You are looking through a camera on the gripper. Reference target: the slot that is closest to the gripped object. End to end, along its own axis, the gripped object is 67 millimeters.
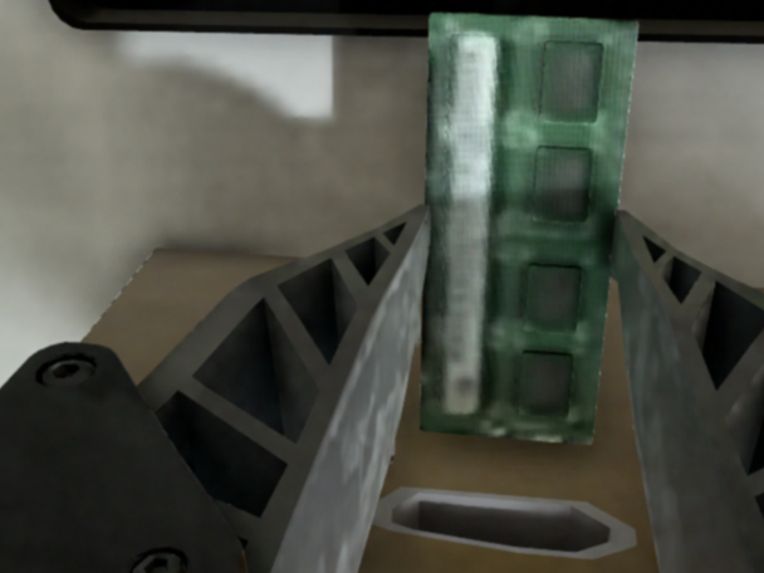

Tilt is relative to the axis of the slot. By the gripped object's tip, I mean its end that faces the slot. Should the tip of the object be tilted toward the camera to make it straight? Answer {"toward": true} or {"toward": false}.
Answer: {"toward": false}

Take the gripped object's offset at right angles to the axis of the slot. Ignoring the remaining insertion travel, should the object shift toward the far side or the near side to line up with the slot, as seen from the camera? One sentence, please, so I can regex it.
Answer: It should shift toward the near side.

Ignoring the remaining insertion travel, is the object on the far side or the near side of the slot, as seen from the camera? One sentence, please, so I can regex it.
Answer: It is on the far side.
